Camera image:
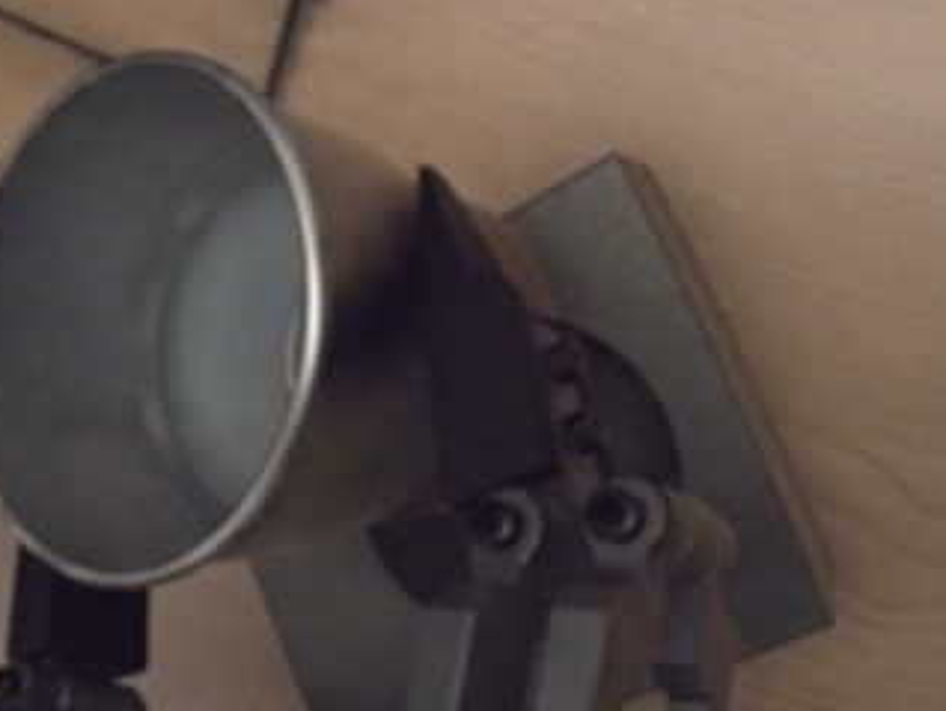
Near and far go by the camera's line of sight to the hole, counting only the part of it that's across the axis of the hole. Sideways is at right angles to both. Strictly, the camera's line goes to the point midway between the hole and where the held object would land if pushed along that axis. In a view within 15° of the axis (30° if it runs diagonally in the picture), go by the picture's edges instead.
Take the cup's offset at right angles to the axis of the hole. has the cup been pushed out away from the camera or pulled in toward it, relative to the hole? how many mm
pushed out away from the camera, 8 mm

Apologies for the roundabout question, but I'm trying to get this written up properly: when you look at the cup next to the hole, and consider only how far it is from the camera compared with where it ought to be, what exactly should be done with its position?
Move it closer to the camera

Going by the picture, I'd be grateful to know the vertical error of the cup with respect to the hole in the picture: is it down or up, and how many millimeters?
Up, 34 mm

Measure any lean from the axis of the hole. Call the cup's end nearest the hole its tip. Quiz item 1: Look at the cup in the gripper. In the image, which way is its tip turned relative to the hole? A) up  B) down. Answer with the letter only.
B

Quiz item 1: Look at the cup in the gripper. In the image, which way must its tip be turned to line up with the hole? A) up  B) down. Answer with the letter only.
A

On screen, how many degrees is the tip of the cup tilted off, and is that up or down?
9°, down

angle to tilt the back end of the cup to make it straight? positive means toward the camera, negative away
+3°
